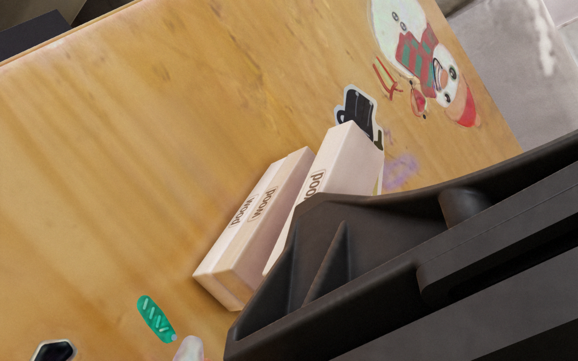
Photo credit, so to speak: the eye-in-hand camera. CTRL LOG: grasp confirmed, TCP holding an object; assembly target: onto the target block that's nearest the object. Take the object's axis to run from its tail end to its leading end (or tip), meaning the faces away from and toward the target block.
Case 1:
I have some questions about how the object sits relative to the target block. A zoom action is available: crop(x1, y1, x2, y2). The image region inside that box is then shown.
crop(150, 101, 410, 361)
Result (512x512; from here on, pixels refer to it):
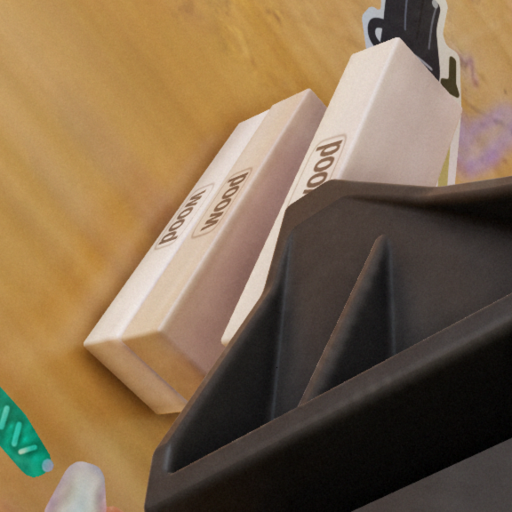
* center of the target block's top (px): (278, 232)
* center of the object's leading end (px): (329, 218)
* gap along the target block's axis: 0.0162 m
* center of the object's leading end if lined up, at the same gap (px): (329, 216)
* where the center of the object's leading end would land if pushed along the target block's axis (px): (278, 234)
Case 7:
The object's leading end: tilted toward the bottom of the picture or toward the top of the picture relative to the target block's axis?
up
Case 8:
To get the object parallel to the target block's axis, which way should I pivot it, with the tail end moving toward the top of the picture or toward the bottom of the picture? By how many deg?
up, 4 deg
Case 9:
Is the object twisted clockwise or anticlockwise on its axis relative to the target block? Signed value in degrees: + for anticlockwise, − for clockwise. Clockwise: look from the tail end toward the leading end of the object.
7
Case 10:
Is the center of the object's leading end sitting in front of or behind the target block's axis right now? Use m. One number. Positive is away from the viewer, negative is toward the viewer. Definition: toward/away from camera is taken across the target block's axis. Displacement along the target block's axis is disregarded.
-0.0001
